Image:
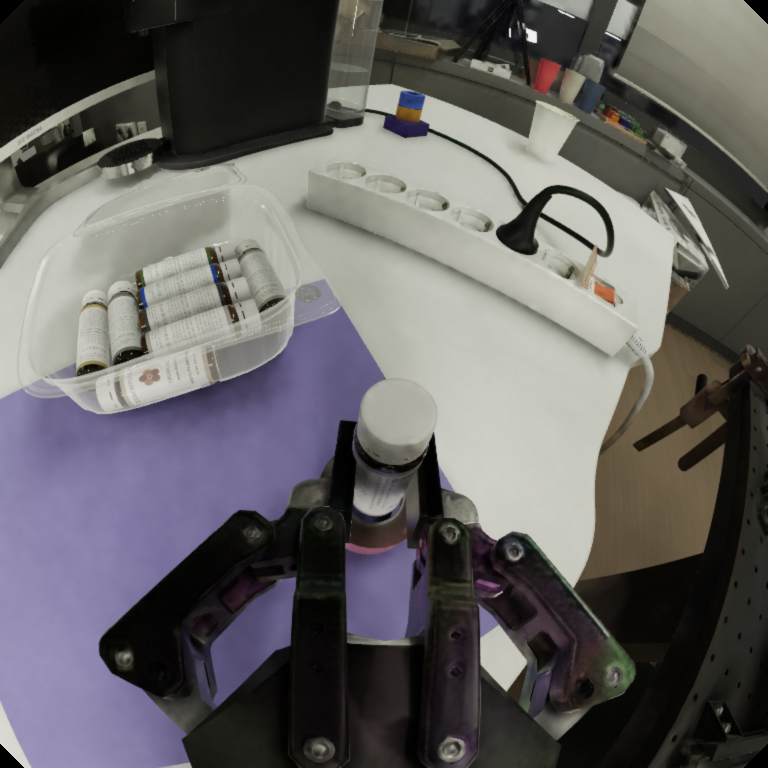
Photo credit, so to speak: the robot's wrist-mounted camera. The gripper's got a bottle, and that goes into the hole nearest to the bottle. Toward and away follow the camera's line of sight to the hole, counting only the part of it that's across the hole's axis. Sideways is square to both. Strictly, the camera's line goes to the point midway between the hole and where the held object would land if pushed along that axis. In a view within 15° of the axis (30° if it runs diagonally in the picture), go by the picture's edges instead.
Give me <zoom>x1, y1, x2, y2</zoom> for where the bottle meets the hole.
<zoom>280, 360, 470, 550</zoom>
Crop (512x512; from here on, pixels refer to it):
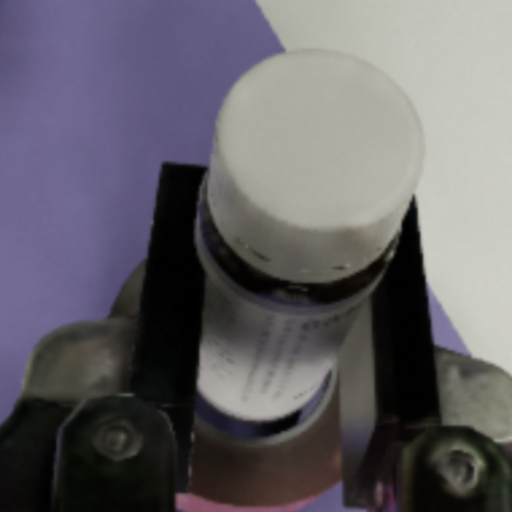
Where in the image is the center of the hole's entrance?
(254, 361)
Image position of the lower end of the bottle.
(255, 359)
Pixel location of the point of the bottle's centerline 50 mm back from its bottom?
(290, 241)
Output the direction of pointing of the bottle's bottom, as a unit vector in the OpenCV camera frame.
[-0.11, 0.56, 0.82]
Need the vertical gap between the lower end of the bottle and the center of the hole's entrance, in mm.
2.4 mm
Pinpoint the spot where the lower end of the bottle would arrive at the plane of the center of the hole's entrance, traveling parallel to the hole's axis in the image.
(253, 362)
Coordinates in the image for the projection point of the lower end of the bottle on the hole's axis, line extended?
(256, 358)
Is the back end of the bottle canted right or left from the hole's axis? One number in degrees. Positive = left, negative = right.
4
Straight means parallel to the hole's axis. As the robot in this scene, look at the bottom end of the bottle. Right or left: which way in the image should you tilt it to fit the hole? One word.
left
